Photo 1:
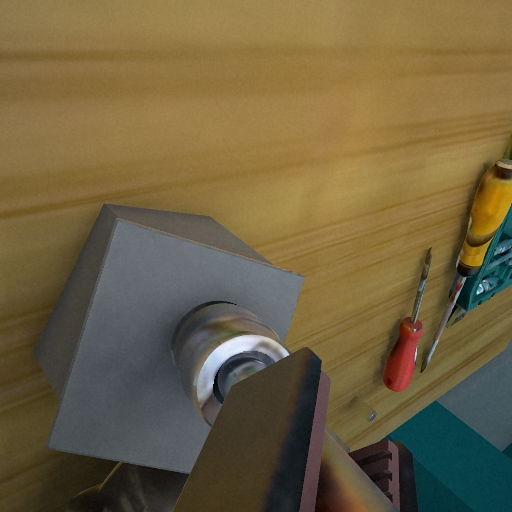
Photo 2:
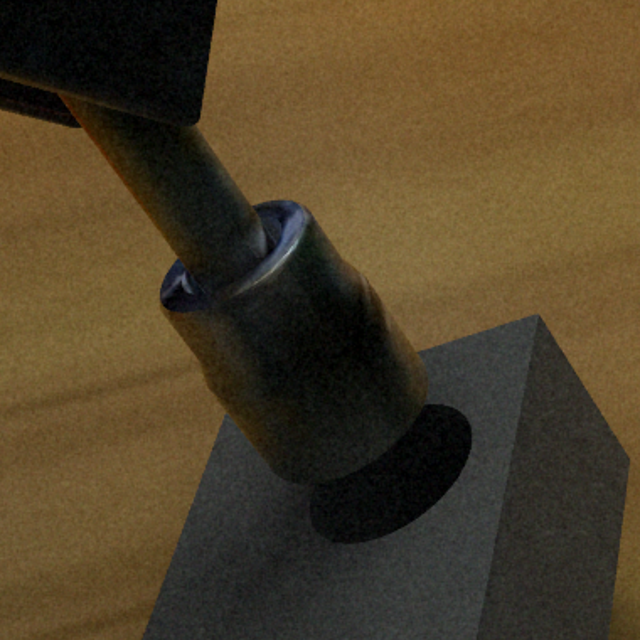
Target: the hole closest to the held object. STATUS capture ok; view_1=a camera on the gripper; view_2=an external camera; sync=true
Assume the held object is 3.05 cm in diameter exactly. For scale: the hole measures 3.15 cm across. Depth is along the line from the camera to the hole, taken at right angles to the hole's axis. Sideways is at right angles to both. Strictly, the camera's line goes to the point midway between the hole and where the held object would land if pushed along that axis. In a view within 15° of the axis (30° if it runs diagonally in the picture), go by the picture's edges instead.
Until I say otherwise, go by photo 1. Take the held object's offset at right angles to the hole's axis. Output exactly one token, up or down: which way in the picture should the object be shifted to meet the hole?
down

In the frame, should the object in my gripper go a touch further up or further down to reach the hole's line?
down

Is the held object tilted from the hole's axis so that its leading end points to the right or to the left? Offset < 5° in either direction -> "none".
none

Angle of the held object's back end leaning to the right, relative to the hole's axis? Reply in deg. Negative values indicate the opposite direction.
0.7

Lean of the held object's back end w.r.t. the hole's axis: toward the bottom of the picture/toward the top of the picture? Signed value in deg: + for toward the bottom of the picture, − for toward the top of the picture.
-0.8

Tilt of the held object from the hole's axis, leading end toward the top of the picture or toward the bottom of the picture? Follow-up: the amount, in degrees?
down, 0.8°
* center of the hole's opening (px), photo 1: (217, 345)
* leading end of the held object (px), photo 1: (221, 349)
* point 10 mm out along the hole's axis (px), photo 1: (222, 353)
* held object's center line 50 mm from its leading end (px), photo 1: (263, 406)
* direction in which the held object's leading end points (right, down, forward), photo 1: [-0.26, -0.07, 0.96]
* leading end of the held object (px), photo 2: (349, 419)
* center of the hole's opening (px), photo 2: (389, 471)
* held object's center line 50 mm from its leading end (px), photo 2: (180, 184)
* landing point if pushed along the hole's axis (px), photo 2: (385, 467)
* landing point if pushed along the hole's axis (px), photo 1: (215, 340)

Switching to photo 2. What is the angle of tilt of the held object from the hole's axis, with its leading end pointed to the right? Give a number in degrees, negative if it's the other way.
-0.9
